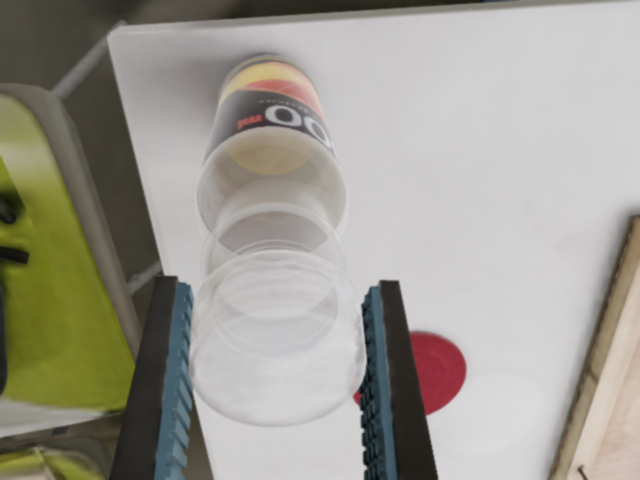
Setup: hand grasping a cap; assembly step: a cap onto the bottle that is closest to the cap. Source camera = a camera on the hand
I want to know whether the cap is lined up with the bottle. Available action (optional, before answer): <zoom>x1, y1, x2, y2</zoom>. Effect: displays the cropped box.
<zoom>130, 180, 420, 470</zoom>
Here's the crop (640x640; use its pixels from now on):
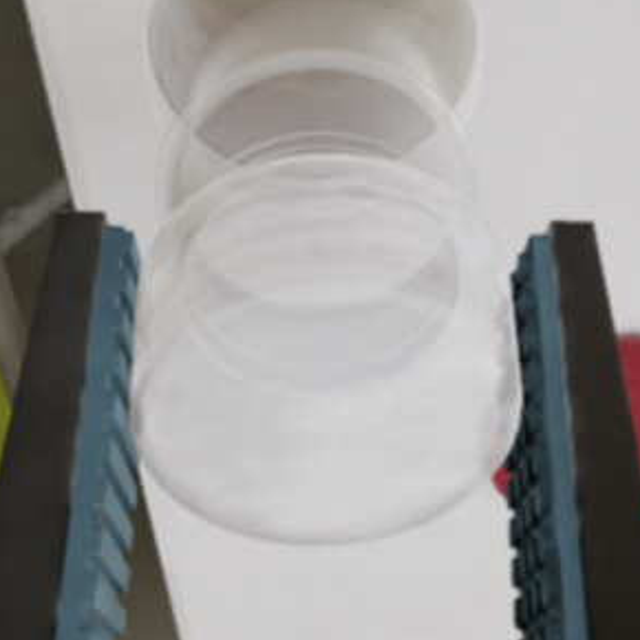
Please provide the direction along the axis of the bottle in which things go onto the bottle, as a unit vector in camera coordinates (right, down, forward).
[-0.08, -0.50, 0.86]
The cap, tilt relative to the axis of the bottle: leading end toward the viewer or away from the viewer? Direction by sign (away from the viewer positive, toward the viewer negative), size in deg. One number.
-5
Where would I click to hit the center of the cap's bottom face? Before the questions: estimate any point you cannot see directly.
(325, 294)
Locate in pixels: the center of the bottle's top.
(321, 270)
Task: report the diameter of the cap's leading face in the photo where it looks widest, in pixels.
369
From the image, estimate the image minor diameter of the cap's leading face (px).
272
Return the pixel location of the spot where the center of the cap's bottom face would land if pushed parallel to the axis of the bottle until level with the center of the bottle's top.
(325, 275)
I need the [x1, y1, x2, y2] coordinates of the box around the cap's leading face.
[138, 146, 507, 418]
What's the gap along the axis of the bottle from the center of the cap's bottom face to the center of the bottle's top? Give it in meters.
0.0037 m
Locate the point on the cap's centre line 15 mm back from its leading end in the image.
(328, 393)
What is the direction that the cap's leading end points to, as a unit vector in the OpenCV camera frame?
[-0.09, -0.58, 0.81]
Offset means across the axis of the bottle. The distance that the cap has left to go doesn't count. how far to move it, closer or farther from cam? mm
closer, 0.6 mm
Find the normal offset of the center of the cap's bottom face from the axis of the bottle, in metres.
0.0007
